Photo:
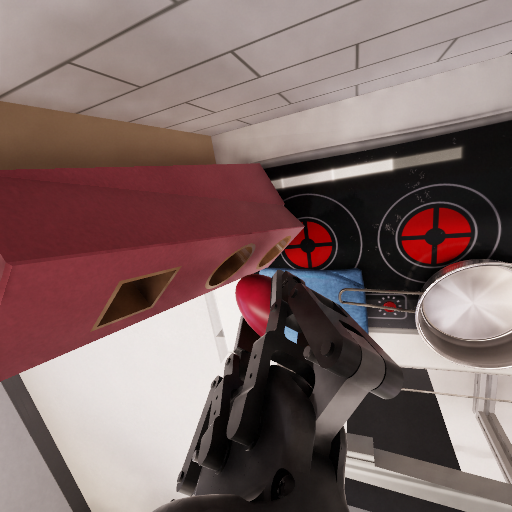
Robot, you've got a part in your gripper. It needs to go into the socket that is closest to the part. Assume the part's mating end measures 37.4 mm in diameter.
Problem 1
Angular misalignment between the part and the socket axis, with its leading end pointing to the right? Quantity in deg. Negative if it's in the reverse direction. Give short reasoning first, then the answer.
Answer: Leading end at (239, 280)
20 mm back along its center line: (260, 298)
If it were straight, that would be at (257, 300)
The difference has a component of 3.1 px to the right
At about 1.41 px/mm, that's 3.1 / 1.41 = 2.2 mm
Its rear end leans asin(2.2 / 20) = 6° that way, so its leading end points to the left
Final answer: -6
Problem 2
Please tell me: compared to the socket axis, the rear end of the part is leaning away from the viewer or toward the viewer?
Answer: away
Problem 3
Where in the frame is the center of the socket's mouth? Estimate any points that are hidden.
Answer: (231, 266)
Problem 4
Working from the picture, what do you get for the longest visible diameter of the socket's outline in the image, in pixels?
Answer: 56 px
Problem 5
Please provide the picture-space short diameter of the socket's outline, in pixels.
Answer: 15 px
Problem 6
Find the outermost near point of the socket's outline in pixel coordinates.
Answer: (226, 260)
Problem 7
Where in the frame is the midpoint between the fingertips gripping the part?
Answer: (270, 304)
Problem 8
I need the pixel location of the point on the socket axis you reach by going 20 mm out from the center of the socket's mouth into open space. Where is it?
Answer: (250, 288)
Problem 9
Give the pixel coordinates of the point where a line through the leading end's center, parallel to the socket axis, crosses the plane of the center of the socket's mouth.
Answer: (232, 271)
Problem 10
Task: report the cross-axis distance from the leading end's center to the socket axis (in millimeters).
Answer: 12.4 mm
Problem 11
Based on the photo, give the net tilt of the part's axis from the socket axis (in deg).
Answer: 10°
